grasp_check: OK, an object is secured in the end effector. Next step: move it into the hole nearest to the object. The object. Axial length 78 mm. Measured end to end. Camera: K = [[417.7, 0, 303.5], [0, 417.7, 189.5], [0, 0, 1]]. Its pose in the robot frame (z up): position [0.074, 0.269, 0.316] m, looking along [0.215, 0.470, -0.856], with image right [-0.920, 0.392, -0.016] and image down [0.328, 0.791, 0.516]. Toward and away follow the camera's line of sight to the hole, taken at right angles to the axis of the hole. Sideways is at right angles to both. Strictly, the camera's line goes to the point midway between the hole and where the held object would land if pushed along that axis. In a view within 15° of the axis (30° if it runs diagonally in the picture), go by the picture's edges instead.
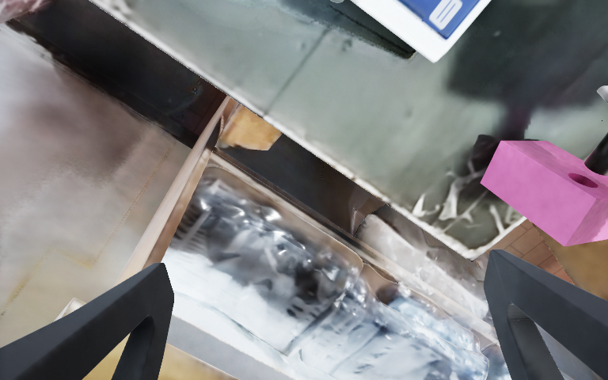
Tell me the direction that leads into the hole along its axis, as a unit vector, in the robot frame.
[0.57, 0.82, 0.00]

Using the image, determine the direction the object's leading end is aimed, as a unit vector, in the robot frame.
[0.53, 0.82, -0.20]

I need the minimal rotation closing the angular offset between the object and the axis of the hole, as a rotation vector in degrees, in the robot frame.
[10, -7, -2]

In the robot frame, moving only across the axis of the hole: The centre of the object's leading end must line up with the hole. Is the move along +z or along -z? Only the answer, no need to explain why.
-z

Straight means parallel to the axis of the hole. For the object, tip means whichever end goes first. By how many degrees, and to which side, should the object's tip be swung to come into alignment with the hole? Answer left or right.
6 degrees, right

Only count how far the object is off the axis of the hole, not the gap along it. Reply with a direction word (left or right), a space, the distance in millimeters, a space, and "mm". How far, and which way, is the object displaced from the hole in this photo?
right 3.0 mm

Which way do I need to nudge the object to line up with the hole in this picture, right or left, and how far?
Left, 3.0 mm

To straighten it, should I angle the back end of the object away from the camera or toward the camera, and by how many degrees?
Away from the camera, 10 degrees

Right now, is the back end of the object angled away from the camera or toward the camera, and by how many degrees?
Toward the camera, 10 degrees
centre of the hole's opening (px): [583, 180]
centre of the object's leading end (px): [597, 168]
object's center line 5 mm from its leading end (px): [602, 162]
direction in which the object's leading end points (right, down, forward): [-0.16, 0.72, 0.68]
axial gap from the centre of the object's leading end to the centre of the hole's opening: 10.8 mm
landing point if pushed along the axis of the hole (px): [588, 182]
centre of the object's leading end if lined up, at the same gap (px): [592, 166]
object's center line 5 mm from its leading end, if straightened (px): [601, 161]
